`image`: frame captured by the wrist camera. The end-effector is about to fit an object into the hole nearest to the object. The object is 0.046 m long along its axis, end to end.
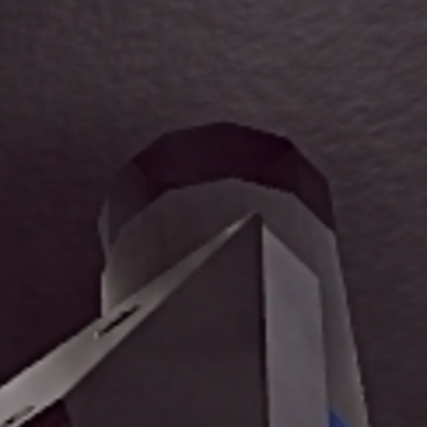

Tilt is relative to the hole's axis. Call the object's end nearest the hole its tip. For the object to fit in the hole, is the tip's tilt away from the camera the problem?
No
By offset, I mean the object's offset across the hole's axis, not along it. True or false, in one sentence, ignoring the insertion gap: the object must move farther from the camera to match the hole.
True, it must move farther from the camera.
